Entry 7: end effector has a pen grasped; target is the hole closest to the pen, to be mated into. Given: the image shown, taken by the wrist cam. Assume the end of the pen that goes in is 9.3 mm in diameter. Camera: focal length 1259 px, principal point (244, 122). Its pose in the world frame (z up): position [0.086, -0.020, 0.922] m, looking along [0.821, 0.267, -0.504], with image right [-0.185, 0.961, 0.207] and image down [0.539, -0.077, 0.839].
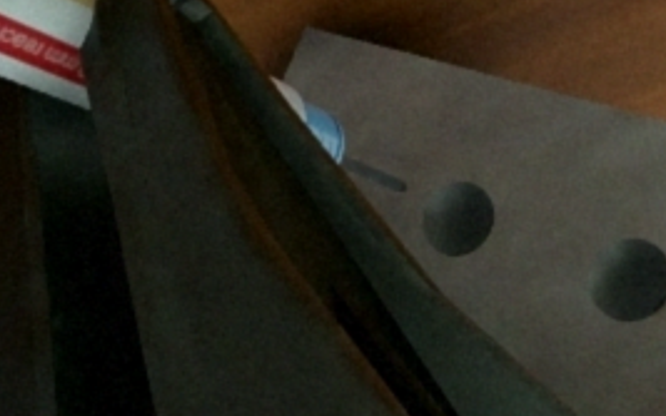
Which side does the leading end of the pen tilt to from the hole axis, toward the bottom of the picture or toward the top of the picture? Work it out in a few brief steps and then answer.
Leading end at (404, 188)
50 mm back along its center line: (175, 87)
If it were straight, that would be at (188, 49)
The difference has a component of 33.0 px toward the bottom of the picture
At about 8.72 px/mm, that's 33.0 / 8.72 = 3.8 mm
Its rear end leans asin(3.8 / 50) = 4° that way, so its leading end points toward the top of the picture
Answer: Up
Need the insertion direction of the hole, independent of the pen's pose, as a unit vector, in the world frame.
[0.71, 0.70, 0.00]
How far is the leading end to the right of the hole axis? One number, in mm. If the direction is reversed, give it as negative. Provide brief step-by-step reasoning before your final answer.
Leading end at (404, 188), hole at (458, 218)
Gap along the axis ≈ 16.0 mm
Pushed straight in, it lands at (454, 220)
Its miss has a component of 3.9 px to the left
Scale that way ≈ 6.52 px/mm
Offset = 3.9 / 6.52 = 0.6 mm
Answer: -0.6
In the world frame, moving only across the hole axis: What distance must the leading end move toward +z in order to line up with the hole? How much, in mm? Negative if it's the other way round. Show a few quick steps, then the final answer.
Move to the right ≈ 0.6 mm, along [-0.68, 0.69, 0.25]
Move toward the bottom of the picture ≈ -0.1 mm, along [0.17, -0.18, 0.97]
z: 0.6 × 0.25 + -0.1 × 0.97 = 0.1 mm
Answer: 0.1
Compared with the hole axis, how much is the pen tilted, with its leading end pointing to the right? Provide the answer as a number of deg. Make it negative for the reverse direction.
2
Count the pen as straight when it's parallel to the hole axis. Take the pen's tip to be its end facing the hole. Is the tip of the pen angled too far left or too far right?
Too far right
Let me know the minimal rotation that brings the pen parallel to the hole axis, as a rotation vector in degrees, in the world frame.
[3, -3, -3]
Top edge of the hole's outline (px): (455, 182)
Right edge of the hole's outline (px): (494, 212)
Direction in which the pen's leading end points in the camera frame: [0.57, 0.25, 0.78]
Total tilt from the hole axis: 5°
